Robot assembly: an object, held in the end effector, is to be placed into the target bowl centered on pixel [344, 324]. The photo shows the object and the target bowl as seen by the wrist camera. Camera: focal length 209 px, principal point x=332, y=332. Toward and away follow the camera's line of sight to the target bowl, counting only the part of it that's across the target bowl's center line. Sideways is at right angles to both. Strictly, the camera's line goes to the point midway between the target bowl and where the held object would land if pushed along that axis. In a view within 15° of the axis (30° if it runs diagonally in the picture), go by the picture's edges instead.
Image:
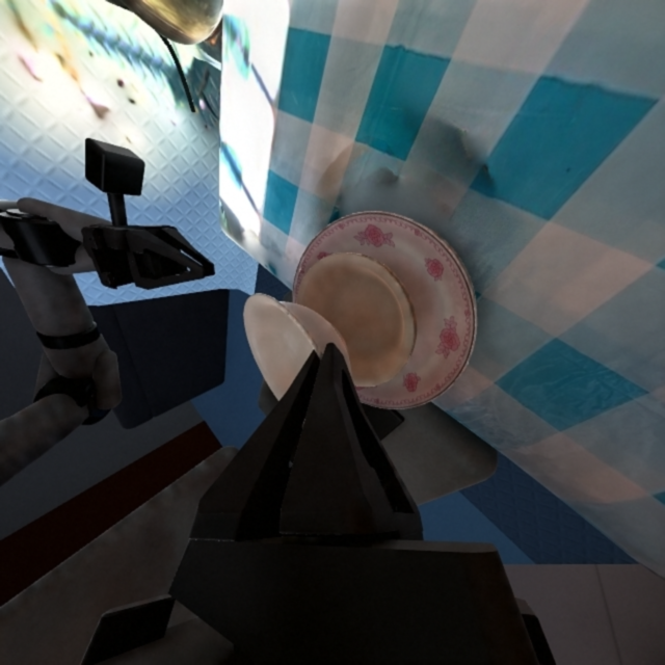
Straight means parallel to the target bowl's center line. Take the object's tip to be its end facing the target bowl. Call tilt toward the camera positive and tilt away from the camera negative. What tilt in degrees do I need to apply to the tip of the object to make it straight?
-11°
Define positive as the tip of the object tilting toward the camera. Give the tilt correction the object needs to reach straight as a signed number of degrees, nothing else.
-11
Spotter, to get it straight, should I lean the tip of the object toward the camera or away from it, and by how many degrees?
Away from the camera, 11°
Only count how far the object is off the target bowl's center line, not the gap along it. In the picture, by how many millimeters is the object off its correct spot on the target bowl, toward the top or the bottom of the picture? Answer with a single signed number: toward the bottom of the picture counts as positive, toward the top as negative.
+8.2 mm
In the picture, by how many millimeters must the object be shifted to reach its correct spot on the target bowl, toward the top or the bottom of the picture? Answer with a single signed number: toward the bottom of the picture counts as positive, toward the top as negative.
-8.2 mm
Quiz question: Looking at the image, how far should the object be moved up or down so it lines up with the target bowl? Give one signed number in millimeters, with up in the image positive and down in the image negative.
+8.2 mm
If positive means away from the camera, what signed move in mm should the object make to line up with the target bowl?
-15.6 mm
